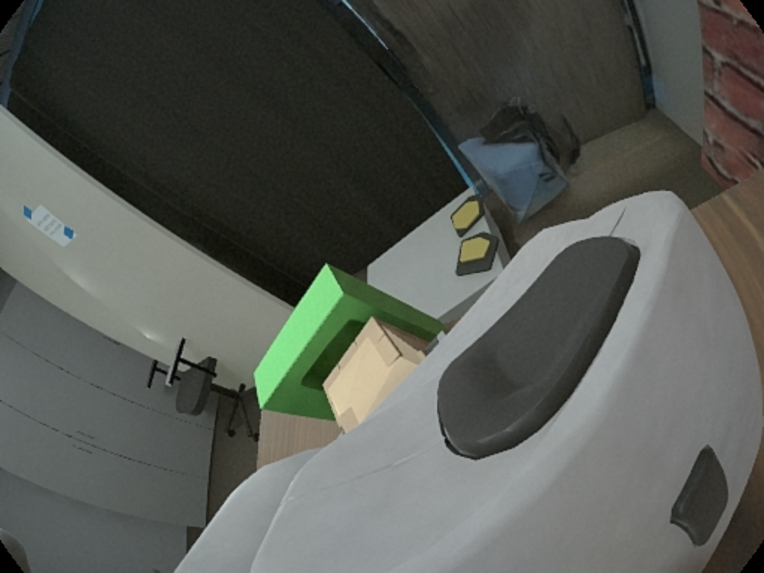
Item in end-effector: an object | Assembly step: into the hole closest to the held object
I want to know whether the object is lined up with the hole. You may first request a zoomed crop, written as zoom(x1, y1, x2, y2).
zoom(240, 250, 490, 500)
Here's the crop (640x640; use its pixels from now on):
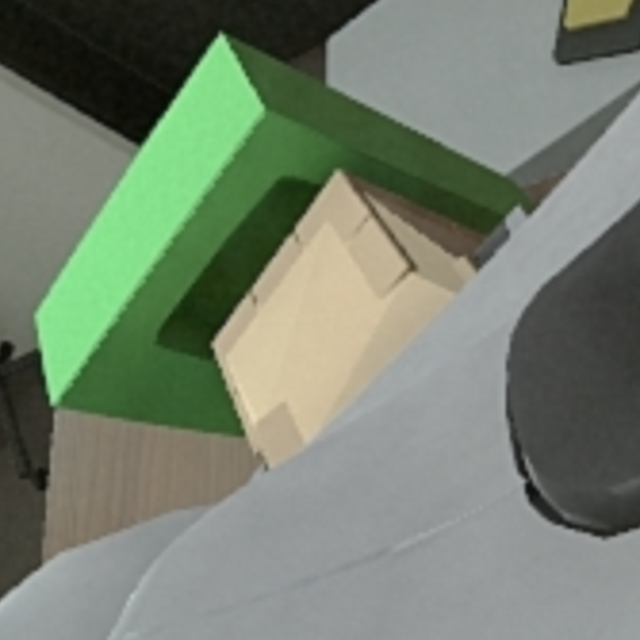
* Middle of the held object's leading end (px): [357, 291]
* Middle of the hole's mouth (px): [302, 292]
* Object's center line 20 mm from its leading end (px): [390, 344]
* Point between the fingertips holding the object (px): [408, 367]
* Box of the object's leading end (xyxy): [210, 166, 493, 386]
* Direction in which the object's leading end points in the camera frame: [-0.38, -0.44, 0.81]
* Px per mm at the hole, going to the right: 3.9
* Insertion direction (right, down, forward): [-0.40, -0.52, 0.75]
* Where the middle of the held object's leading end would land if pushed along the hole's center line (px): [346, 270]
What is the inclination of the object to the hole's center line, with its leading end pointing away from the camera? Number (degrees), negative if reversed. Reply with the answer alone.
6
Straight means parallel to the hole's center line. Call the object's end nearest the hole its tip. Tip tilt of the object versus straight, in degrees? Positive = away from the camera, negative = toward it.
+6°
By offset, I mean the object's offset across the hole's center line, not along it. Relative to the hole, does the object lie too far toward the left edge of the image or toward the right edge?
It lies too far toward the right edge.
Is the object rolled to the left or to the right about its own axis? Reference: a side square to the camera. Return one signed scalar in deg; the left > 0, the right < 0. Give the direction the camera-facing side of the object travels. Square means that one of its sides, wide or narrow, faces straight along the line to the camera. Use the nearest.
29
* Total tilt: 6°
